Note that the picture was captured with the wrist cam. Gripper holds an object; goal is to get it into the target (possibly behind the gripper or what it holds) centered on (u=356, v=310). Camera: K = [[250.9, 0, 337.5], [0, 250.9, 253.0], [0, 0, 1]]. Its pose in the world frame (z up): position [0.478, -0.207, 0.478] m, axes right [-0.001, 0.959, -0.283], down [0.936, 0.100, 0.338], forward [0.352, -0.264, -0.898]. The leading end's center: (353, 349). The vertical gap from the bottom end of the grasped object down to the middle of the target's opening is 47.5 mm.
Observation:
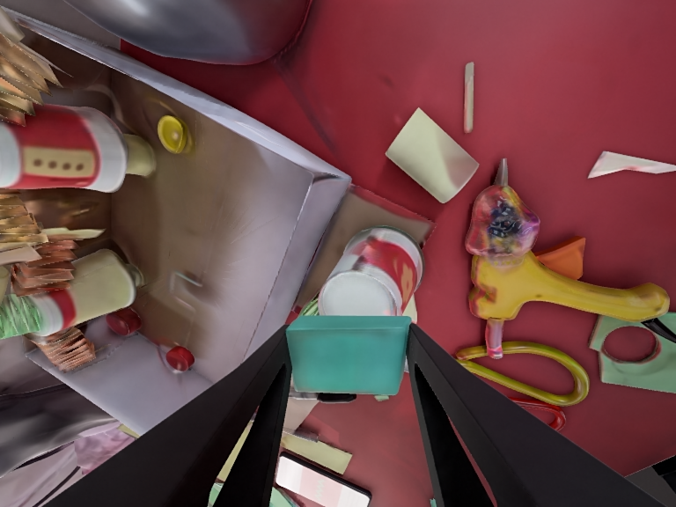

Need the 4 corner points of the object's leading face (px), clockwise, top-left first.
(295, 314), (412, 314), (402, 379), (304, 377)

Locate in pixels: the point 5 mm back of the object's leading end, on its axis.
(353, 359)

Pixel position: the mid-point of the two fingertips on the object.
(349, 334)

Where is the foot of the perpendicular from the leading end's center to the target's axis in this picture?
(334, 365)

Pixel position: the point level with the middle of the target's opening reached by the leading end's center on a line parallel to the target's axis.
(370, 296)

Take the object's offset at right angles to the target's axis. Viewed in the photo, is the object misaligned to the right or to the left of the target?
Right

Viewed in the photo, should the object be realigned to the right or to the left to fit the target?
Left

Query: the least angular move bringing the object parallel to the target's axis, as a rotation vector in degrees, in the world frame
[14, -9, 0]

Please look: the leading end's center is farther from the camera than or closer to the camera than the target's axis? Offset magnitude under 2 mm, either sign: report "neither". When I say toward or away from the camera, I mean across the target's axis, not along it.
closer

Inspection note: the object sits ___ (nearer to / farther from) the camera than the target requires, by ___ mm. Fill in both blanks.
Nearer to, 13 mm

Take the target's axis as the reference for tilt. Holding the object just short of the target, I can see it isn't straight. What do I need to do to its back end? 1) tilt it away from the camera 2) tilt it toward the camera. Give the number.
2

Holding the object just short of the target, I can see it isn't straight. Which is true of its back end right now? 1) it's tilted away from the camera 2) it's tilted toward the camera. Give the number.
1

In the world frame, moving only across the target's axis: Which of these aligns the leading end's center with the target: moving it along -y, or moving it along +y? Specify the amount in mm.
8 mm -y

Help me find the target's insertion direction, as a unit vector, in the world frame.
[0.00, 0.00, -1.00]

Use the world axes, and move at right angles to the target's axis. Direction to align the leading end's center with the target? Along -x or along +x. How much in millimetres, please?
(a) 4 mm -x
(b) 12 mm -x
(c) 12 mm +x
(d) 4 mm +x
c

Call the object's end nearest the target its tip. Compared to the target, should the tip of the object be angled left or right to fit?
Right.

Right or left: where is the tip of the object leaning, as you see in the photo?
left
